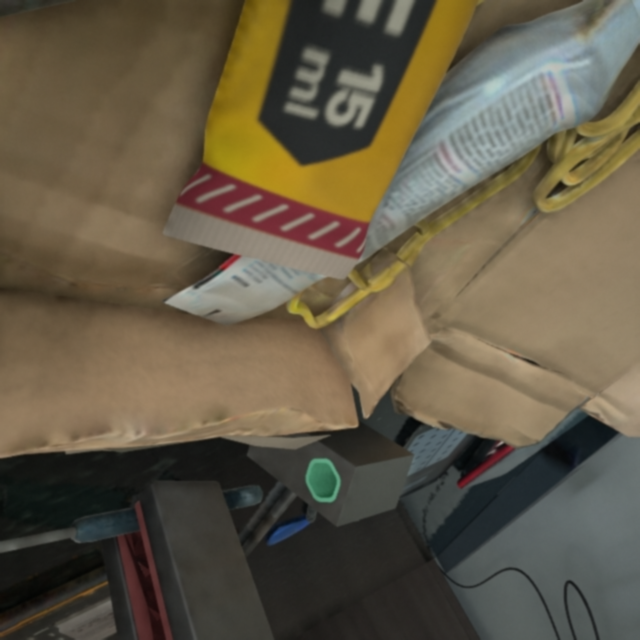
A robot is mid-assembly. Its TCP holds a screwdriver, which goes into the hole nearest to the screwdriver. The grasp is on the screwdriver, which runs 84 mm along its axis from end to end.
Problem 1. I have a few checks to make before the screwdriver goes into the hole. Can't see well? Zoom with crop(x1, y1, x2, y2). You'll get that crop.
crop(180, 350, 390, 560)
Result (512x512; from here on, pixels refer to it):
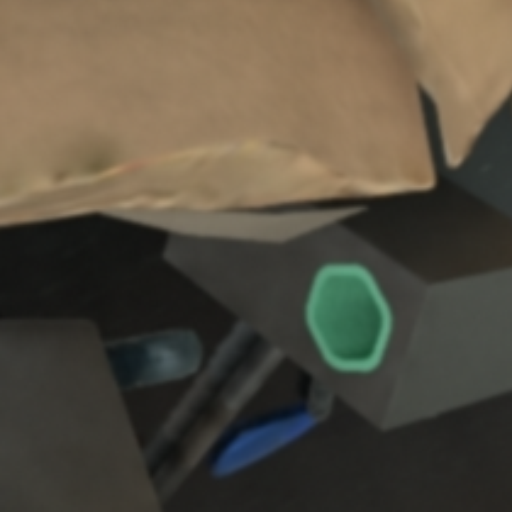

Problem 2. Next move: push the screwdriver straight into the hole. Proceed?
No. Tilt the screwdriver's rear end 6° away from the camera, pivoting on its leading end. Then guide it straight in.

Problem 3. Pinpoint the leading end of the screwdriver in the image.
(191, 350)

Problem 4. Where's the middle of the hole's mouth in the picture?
(347, 317)

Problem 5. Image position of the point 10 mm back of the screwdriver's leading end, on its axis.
(125, 364)

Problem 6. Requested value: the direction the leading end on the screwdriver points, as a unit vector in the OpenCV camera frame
[0.58, 0.10, 0.81]

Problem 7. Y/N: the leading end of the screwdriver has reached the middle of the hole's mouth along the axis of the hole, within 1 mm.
No

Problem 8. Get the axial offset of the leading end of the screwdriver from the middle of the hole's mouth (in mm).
26.0 mm

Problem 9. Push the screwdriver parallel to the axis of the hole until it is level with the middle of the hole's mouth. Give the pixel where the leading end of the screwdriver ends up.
(352, 315)

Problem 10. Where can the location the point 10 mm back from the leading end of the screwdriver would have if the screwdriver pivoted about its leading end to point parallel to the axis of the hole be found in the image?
(118, 366)

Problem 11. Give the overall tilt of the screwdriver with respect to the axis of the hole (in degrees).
6°
